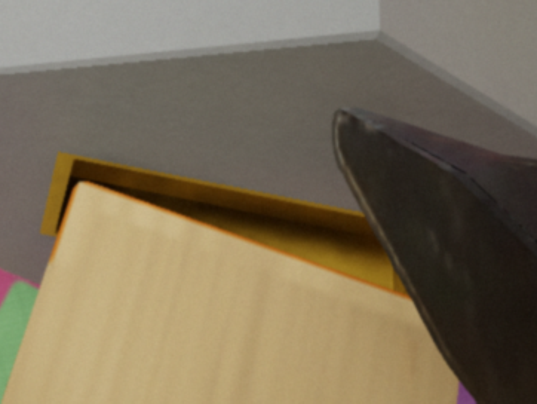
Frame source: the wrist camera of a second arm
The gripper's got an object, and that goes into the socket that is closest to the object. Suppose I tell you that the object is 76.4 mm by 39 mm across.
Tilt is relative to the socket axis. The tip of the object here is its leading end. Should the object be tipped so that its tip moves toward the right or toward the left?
Its tip should move toward the left.

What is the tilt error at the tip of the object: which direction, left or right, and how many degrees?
Right, 9°

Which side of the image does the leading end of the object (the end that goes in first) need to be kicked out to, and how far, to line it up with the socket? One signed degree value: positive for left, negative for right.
9°

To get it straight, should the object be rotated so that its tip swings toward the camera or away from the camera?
Away from the camera

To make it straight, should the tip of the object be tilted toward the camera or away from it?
The tip should be tilted 2° away from the camera.

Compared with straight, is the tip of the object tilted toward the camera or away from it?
The tip is tilted 2° toward the camera.
